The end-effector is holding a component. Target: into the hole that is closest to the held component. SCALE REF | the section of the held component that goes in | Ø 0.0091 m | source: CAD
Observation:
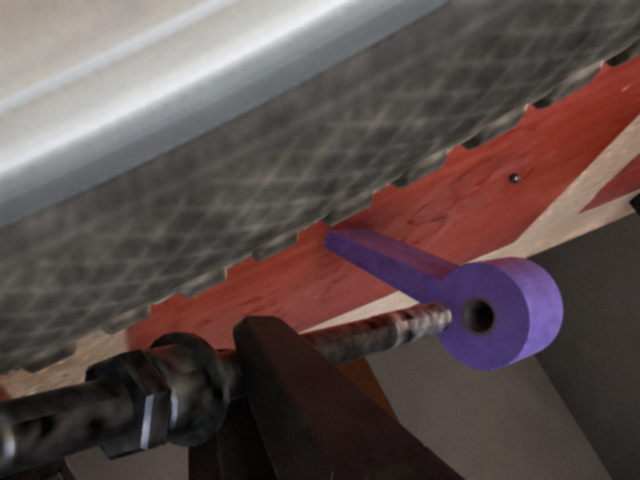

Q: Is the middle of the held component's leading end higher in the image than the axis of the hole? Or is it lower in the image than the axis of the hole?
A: higher
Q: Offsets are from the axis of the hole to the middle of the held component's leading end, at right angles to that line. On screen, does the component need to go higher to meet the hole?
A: No
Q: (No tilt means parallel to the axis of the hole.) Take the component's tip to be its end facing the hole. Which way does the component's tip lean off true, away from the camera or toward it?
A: Away
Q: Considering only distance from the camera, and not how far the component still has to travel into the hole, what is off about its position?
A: It is too far from the camera
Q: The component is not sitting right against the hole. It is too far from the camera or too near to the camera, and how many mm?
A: Too far from the camera, by 4 mm.
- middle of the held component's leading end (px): x=439, y=316
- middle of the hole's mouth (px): x=478, y=316
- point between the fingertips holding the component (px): x=233, y=339
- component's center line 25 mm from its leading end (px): x=403, y=326
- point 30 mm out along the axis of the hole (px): x=428, y=330
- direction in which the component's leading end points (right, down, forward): [0.54, -0.01, 0.84]
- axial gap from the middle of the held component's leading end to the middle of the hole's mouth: 16 mm
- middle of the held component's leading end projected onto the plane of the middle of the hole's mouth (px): x=465, y=309
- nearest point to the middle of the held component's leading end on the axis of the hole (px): x=452, y=323
